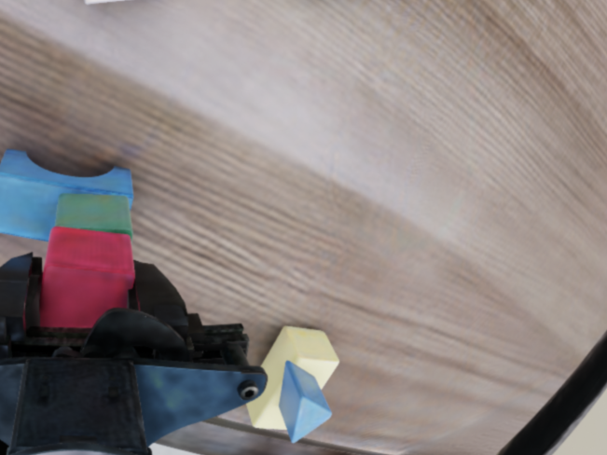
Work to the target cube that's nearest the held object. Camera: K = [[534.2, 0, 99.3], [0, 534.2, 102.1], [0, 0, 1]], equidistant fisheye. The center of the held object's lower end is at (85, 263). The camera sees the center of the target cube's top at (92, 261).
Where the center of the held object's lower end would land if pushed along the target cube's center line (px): (85, 261)
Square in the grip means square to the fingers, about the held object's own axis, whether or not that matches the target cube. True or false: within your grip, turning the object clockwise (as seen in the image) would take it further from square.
True
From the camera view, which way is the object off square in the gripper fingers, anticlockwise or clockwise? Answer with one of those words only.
clockwise
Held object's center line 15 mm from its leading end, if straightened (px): (84, 286)
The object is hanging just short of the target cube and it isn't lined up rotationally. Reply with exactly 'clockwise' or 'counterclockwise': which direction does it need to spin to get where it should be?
counterclockwise
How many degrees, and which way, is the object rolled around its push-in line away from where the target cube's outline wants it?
6° clockwise.
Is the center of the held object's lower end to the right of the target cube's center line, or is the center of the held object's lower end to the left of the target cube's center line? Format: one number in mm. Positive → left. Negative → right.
2
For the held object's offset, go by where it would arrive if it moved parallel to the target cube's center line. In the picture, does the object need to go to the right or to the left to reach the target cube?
It needs to go to the right.
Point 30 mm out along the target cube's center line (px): (91, 309)
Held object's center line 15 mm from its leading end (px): (85, 284)
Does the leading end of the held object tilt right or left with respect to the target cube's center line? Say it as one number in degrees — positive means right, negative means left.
-1
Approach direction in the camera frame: [0.00, -0.27, 0.96]
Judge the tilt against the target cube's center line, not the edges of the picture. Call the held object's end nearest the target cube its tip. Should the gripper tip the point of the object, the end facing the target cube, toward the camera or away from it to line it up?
Toward the camera
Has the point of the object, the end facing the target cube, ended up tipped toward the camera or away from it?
Away from it
